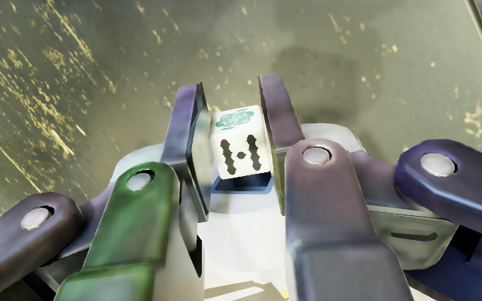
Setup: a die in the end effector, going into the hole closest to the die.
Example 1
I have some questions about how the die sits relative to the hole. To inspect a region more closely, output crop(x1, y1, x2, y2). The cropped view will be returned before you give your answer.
crop(180, 100, 300, 220)
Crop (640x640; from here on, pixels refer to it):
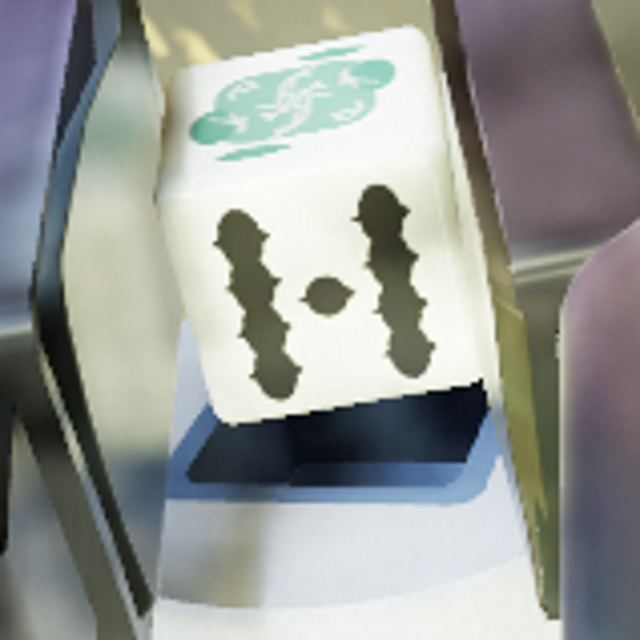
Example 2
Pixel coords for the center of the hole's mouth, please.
(355, 408)
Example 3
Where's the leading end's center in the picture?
(348, 333)
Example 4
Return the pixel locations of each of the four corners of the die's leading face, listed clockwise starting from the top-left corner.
(222, 285), (465, 243), (494, 389), (216, 436)
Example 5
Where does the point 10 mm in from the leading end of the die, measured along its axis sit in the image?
(318, 191)
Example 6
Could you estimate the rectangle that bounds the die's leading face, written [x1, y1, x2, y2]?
[216, 243, 494, 436]
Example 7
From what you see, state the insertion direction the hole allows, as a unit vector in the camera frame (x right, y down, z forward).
[0.18, 0.89, 0.42]
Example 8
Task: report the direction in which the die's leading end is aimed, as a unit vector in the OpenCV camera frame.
[0.18, 0.83, 0.52]
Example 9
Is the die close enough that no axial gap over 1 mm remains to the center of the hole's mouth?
No
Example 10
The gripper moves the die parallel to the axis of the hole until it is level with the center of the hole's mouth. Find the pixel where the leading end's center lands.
(363, 408)
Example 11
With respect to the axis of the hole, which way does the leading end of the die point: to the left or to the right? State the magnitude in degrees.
0.7 degrees right
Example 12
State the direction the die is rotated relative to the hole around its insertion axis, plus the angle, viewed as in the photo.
counterclockwise, 18.3°
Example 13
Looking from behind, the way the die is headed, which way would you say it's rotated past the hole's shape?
Counterclockwise.
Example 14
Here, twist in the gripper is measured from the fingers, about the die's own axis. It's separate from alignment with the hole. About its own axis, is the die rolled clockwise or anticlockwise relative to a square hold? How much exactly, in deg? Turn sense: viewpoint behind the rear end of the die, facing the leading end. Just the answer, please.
1.0 degrees anticlockwise
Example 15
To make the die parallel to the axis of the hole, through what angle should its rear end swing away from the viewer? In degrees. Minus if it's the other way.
6.7
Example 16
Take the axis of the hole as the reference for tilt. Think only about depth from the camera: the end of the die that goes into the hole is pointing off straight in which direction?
Away from the camera
